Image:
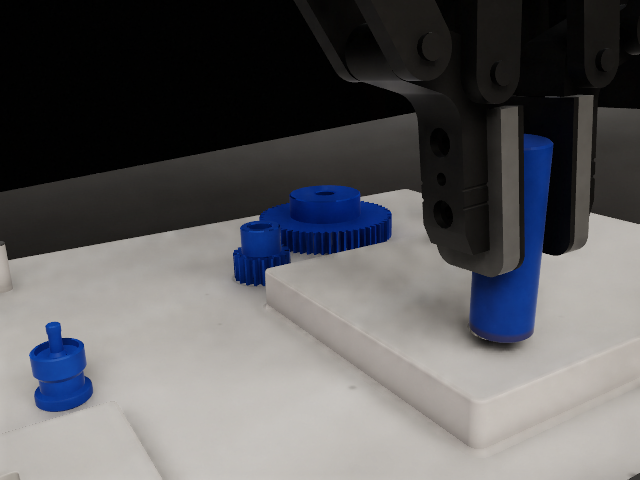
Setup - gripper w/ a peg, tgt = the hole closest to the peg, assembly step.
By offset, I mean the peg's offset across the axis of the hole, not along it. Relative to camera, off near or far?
Near

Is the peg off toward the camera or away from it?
toward

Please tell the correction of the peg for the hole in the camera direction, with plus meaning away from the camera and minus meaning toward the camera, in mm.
+9.1 mm

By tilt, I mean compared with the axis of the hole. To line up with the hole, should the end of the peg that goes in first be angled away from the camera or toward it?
toward

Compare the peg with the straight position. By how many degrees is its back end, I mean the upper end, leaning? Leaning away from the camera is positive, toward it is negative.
-3.5°
